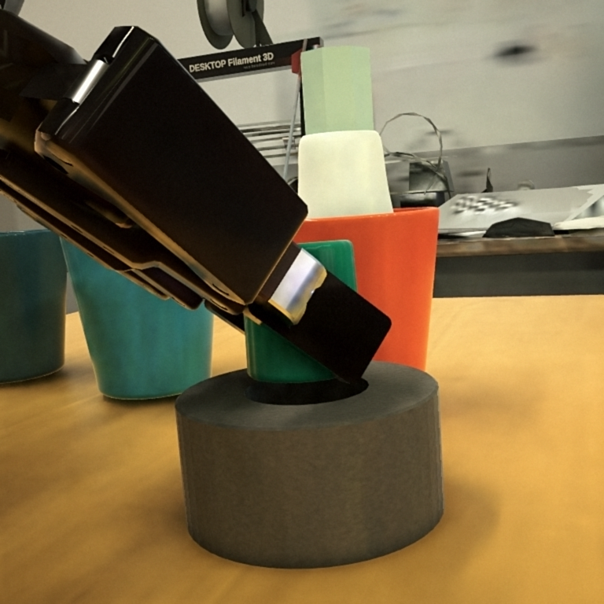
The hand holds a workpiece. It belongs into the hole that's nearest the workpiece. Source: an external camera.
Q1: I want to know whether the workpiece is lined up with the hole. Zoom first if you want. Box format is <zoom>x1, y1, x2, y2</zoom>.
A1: <zoom>170, 250, 410, 490</zoom>
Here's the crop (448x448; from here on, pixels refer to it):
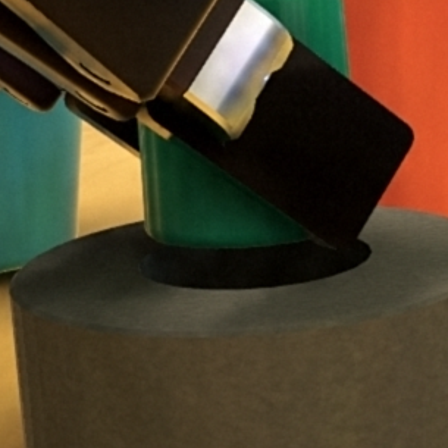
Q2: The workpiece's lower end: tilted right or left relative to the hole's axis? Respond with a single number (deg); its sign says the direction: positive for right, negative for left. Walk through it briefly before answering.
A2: Lower end at [254, 228]
10 mm back along its center line: [249, 166]
If it were straight, that would be at [250, 166]
The difference has a component of 0.5 px left
At about 6.31 px/mm, that's 0.5 / 6.31 = 0.1 mm
Its back end leans asin(0.1 / 10) = 1° that way, so its lower end points right
Final answer: 1
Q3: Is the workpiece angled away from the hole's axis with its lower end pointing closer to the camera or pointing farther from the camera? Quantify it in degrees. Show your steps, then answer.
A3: Lower end at [254, 228]
10 mm back along its center line: [249, 166]
If it were straight, that would be at [250, 166]
The difference has a component of 0.7 px farther from the camera
At about 1.18 px/mm, that's 0.7 / 1.18 = 0.6 mm
Its back end leans asin(0.6 / 10) = 3° that way, so its lower end points closer to the camera
Final answer: Closer, 3°
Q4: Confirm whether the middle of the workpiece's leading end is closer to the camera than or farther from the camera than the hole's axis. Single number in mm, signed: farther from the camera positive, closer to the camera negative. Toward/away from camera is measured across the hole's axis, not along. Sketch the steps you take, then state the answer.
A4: Lower end at [254, 228], hole at [254, 257]
Gap along the axis ≈ 4.5 mm
Pushed straight in, it lands at [256, 256]
Its miss has a component of 0.5 px farther from the camera
Scale that way ≈ 1.57 px/mm
Offset = 0.5 / 1.57 = 0.3 mm
Final answer: 0.3
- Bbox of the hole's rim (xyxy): [137, 228, 372, 289]
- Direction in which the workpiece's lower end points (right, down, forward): [0.08, 0.99, 0.08]
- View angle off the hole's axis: 76°
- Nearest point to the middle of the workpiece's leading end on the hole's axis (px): [252, 229]
